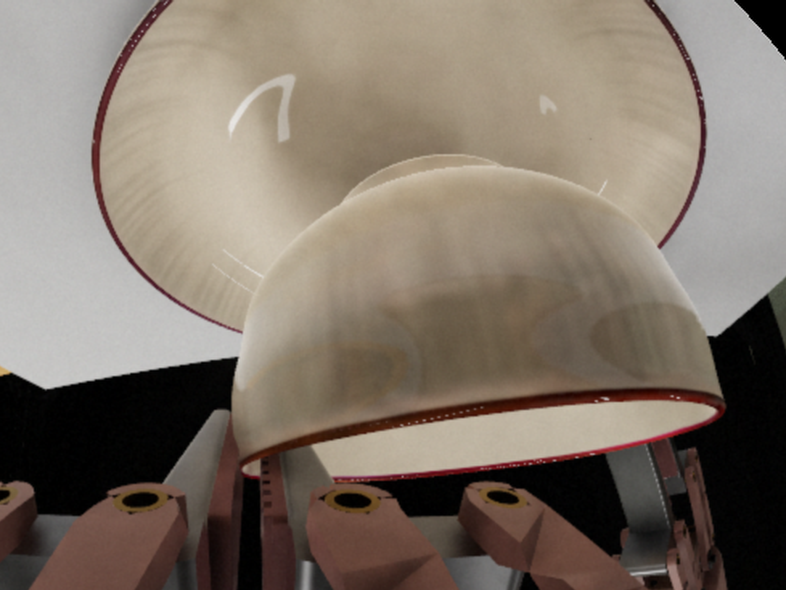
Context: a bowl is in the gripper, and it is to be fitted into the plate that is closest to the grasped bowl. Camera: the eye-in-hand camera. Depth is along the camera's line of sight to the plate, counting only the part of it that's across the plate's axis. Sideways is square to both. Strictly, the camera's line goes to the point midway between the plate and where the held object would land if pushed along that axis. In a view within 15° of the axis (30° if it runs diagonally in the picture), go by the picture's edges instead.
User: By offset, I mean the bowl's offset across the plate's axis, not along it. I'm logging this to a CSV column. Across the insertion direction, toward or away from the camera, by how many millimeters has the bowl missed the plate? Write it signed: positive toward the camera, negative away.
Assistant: 4.2

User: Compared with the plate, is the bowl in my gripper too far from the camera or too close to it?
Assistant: It's too close to the camera.

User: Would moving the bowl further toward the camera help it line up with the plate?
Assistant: No

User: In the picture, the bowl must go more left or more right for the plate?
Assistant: More left

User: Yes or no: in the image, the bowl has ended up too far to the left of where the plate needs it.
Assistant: No

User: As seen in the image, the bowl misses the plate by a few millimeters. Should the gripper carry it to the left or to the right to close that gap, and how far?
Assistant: To the left, 2.6 mm

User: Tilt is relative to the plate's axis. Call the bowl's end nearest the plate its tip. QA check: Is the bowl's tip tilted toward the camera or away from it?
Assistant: The tip is tilted 6° toward the camera.
